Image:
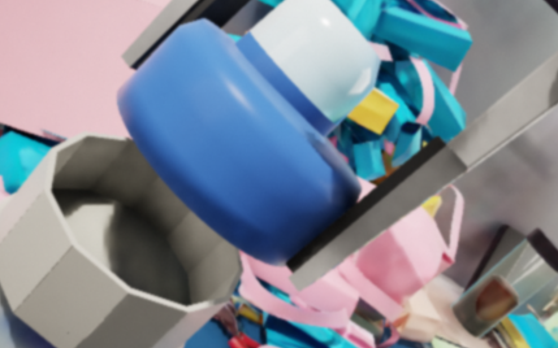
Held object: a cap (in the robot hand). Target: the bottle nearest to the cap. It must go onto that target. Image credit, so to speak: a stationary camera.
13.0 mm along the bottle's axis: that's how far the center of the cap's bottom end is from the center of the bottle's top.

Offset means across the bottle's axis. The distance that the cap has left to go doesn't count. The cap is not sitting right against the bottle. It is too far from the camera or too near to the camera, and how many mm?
Too far from the camera, by 10.8 mm.

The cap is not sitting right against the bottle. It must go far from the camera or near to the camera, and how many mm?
Near to the camera, by 10.8 mm.

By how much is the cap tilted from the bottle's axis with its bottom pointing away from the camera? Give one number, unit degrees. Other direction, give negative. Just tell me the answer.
-10

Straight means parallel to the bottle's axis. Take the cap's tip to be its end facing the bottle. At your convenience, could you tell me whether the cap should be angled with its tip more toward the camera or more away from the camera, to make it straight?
Away

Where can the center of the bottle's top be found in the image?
(155,213)

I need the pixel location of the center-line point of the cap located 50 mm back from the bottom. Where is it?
(361,34)

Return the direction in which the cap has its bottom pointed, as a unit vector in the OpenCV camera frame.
[-0.73, 0.67, 0.13]

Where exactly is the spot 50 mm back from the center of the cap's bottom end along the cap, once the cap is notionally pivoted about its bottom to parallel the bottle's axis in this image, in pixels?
(352,24)
